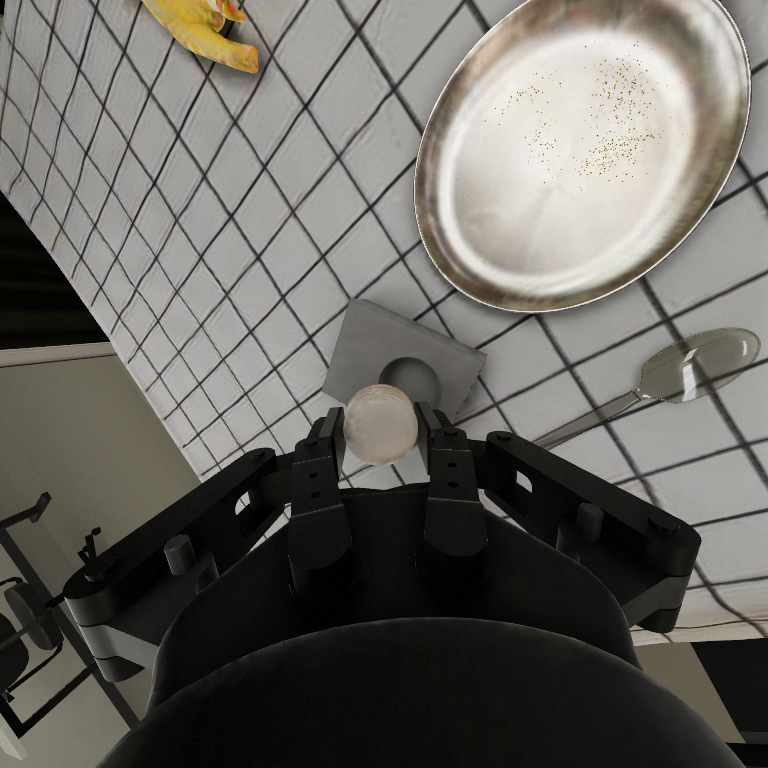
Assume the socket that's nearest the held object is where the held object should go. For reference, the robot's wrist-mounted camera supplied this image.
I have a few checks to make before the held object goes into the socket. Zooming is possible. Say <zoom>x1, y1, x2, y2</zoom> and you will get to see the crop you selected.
<zoom>310, 320, 470, 480</zoom>
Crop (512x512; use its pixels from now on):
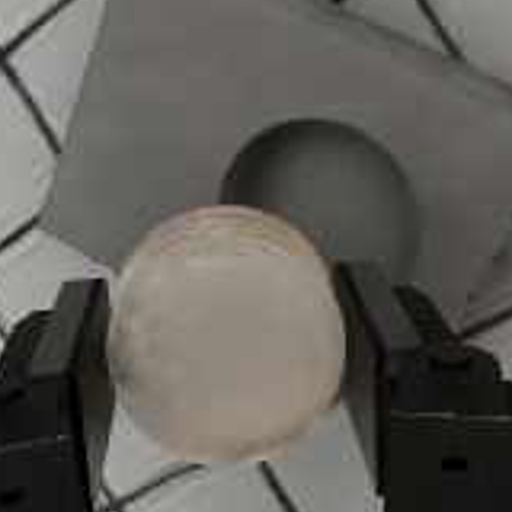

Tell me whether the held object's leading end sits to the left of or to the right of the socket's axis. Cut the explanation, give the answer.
Left

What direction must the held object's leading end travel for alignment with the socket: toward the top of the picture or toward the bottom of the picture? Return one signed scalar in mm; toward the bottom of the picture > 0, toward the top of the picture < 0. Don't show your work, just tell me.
-7.6

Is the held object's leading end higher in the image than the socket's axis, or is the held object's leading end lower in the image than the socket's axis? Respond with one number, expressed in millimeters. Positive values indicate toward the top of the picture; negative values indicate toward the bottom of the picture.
-7.6

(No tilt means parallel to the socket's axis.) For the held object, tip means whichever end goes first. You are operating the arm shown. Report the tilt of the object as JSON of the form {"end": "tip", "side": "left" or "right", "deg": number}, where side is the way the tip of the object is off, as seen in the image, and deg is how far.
{"end": "tip", "side": "left", "deg": 23.8}

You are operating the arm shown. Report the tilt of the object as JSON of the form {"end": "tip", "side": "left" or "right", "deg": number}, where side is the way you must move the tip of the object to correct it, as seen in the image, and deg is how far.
{"end": "tip", "side": "right", "deg": 23.8}

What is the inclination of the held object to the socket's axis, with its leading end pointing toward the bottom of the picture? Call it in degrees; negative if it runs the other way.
-0.9
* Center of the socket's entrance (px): (314, 225)
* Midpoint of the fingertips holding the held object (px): (224, 337)
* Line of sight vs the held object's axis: 23.6°
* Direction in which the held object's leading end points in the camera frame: [-0.04, -0.29, 0.96]
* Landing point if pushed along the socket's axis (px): (281, 257)
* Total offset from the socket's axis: 10.2 mm
